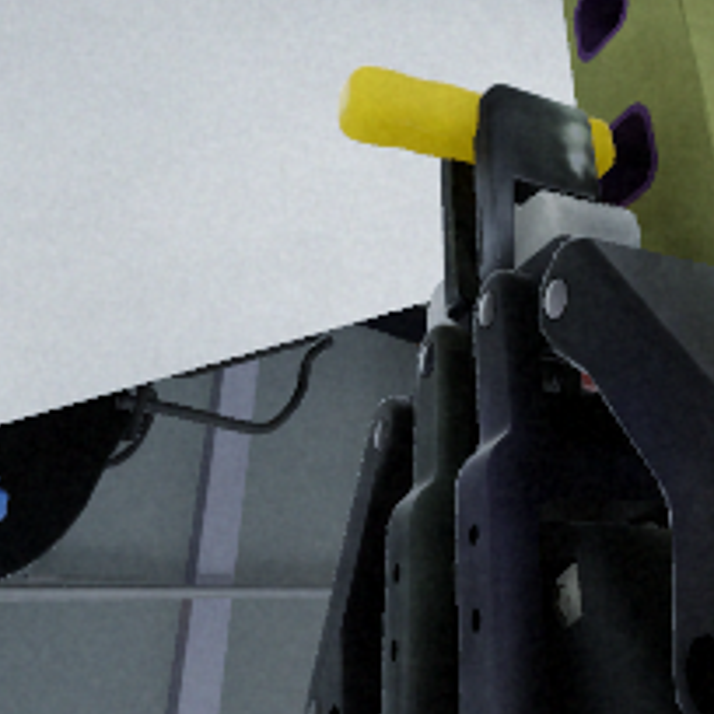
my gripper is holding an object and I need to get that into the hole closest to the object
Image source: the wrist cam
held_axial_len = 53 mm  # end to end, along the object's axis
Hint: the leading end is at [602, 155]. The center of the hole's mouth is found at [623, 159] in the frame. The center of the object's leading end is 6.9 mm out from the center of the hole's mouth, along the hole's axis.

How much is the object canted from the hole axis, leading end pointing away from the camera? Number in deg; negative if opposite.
0
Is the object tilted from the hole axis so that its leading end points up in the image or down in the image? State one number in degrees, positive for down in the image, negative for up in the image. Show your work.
Leading end at [602, 155]
50 mm back along its center line: [359, 102]
If it were straight, that would be at [360, 96]
The difference has a component of 5.9 px down in the image
At about 5.87 px/mm, that's 5.9 / 5.87 = 1.0 mm
Its tail end leans asin(1.0 / 50) = 1° that way, so its leading end points up in the image
Answer: -1
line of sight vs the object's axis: 58°
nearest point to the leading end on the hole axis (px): [596, 153]
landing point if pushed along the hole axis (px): [630, 162]
